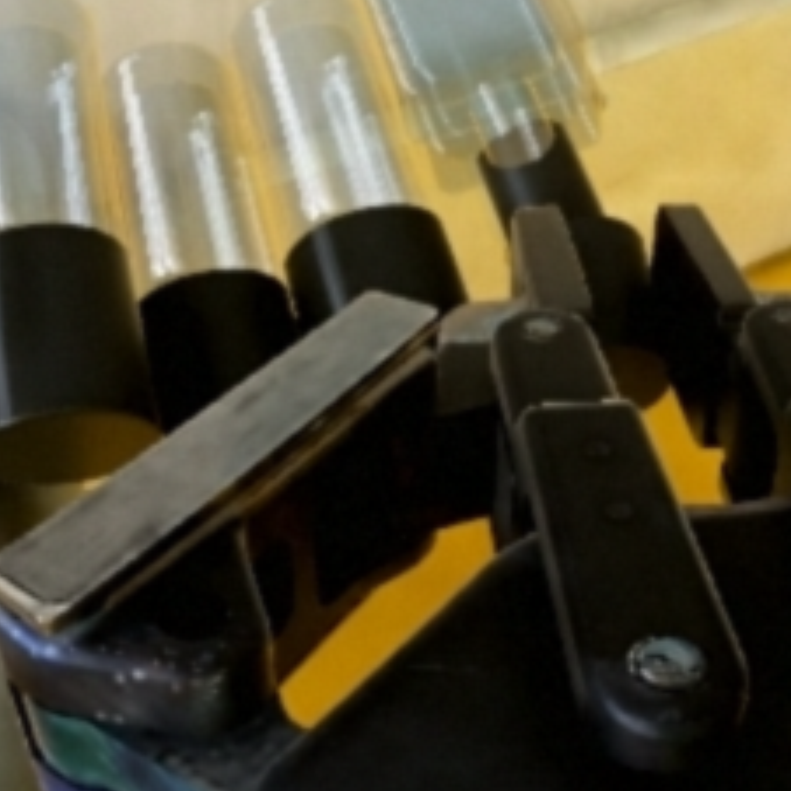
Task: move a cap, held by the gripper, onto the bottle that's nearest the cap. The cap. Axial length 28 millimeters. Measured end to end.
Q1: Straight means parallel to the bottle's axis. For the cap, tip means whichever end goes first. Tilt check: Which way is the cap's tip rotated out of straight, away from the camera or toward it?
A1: The tip is rotated 19° away from the camera.
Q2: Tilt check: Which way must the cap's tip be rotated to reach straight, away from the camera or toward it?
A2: The tip must be rotated 19° toward the camera.
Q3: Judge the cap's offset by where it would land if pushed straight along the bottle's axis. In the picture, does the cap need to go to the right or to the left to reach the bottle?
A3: It needs to go to the left.
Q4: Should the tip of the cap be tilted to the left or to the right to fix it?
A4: The tip should be tilted to the left.
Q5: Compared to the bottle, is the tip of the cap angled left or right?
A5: Right.
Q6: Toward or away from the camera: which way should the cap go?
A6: Toward the camera
